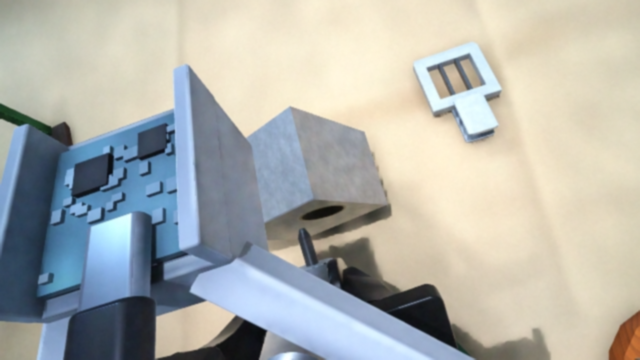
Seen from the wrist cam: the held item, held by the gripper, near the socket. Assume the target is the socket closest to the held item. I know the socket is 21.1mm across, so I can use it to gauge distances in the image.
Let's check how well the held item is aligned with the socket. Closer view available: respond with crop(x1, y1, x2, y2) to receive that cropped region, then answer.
crop(230, 140, 400, 310)
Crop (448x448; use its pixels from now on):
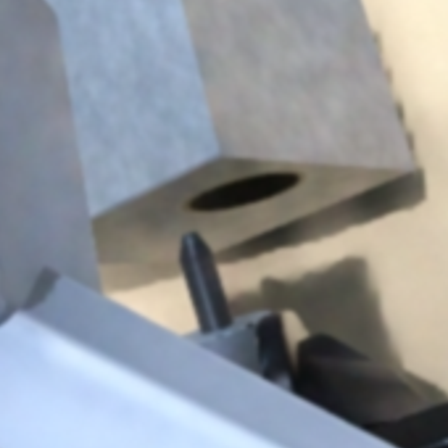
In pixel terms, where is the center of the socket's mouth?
[244, 192]
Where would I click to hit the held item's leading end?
[188, 233]
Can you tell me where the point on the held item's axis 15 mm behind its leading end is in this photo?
[213, 315]
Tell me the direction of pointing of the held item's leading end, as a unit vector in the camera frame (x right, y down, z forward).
[-0.30, -0.95, 0.10]
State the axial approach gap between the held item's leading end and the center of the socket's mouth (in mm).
5.8
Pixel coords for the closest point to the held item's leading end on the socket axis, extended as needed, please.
[252, 222]
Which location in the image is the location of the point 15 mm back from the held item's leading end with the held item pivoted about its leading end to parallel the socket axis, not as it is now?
[208, 316]
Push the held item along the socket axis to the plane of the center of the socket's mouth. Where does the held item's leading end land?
[181, 202]
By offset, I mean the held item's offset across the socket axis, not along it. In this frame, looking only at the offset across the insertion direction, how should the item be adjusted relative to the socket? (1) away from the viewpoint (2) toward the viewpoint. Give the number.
1
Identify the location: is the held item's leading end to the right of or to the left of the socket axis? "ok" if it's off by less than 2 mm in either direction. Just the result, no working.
Left
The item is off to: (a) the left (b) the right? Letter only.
a
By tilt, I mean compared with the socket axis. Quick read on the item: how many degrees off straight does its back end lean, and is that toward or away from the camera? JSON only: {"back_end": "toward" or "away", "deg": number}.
{"back_end": "away", "deg": 12}
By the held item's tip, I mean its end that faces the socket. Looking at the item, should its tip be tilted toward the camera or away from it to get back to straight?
away
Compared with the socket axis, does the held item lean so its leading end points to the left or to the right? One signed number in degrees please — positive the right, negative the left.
-3
